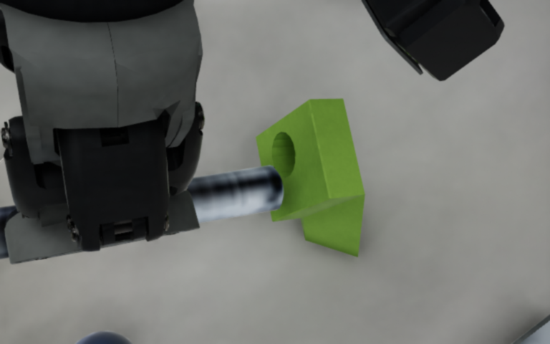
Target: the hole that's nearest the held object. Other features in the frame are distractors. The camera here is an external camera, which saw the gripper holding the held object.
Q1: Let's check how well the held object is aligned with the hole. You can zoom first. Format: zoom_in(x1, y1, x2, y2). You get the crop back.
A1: zoom_in(190, 90, 380, 280)
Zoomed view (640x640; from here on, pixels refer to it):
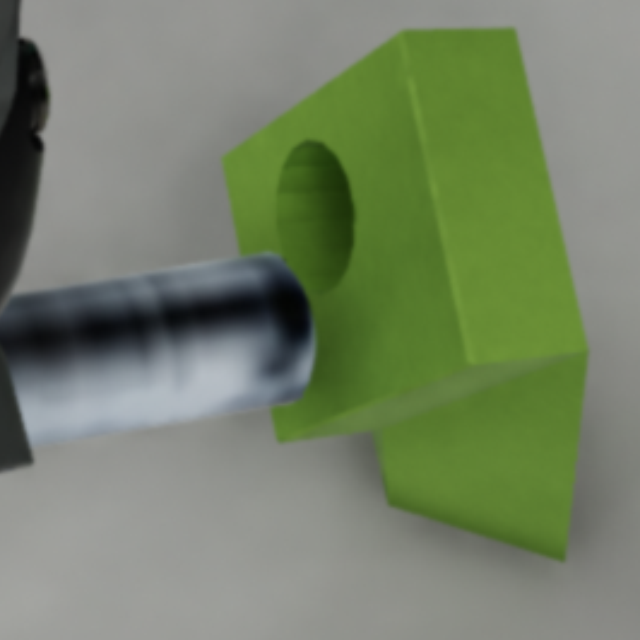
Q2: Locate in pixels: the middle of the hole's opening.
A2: (314, 217)
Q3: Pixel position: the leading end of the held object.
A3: (294, 325)
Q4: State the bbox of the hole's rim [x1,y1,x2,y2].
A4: [276, 140, 354, 293]
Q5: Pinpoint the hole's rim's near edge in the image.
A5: (354, 211)
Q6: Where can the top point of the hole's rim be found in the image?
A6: (307, 139)
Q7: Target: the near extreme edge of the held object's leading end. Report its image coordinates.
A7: (322, 325)
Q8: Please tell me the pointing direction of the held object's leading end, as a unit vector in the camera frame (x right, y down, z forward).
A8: [0.92, -0.14, 0.37]
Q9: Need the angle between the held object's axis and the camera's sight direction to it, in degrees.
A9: 68.3
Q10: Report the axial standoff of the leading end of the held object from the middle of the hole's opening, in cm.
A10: 0.56
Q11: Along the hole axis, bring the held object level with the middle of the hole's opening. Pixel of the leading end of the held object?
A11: (332, 321)
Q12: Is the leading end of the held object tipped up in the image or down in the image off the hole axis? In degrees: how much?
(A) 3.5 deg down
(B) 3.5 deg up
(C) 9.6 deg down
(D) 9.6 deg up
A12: B
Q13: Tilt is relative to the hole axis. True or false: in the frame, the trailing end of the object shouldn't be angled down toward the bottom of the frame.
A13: True
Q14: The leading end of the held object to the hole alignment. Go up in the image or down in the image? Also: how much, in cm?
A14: 1.34 cm up
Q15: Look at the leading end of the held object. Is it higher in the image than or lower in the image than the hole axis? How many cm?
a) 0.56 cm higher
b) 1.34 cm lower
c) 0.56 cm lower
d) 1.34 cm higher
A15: b
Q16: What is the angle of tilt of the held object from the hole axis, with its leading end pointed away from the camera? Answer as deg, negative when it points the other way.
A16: -8.0
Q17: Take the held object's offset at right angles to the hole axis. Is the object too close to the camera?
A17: Yes.
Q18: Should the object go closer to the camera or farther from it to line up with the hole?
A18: Farther
